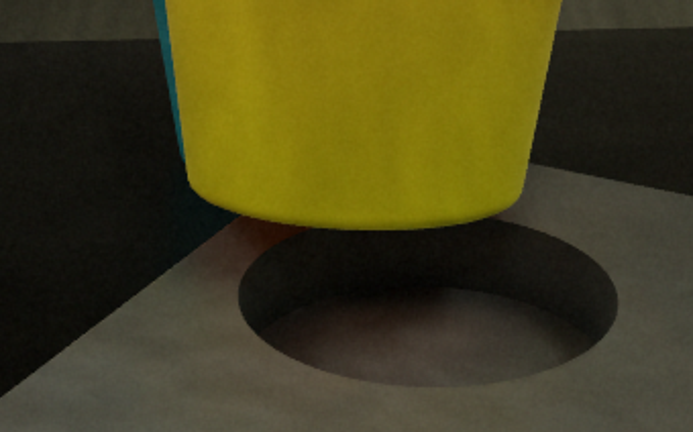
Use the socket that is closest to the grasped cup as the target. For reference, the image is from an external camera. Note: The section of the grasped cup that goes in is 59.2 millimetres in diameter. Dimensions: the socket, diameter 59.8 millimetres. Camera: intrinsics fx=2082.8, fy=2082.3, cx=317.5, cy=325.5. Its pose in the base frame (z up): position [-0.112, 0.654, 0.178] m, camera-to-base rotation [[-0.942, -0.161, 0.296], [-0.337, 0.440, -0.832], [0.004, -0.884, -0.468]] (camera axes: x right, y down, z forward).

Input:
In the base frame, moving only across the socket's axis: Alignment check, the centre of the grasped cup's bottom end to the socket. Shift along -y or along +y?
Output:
+y

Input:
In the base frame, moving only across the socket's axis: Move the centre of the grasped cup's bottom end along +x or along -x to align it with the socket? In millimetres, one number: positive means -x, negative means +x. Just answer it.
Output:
18.9

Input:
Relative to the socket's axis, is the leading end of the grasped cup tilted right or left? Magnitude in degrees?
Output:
1 deg left

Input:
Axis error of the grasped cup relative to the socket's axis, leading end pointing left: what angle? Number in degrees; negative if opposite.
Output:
1

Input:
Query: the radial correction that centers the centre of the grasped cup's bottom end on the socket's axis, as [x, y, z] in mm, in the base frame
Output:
[-18.9, 20.3, 0.0]

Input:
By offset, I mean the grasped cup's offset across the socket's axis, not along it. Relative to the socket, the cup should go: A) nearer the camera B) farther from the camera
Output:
A

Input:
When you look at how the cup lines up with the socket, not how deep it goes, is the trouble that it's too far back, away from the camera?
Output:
Yes

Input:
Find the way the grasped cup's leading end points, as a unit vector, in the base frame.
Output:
[-0.03, 0.18, -0.98]

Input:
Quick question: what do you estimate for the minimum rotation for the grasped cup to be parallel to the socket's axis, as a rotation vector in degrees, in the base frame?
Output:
[-11, -2, 0]

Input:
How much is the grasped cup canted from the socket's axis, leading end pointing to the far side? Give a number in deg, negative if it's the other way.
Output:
-11
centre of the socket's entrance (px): [427, 292]
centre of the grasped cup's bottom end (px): [354, 190]
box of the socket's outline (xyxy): [237, 212, 617, 387]
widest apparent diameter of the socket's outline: 380 px
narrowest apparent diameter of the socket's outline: 174 px
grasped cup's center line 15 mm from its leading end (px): [358, 100]
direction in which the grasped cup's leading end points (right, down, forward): [-0.03, 0.95, 0.30]
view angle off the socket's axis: 63 deg
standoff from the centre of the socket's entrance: 5.9 mm
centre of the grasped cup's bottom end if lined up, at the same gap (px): [428, 258]
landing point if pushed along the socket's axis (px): [354, 222]
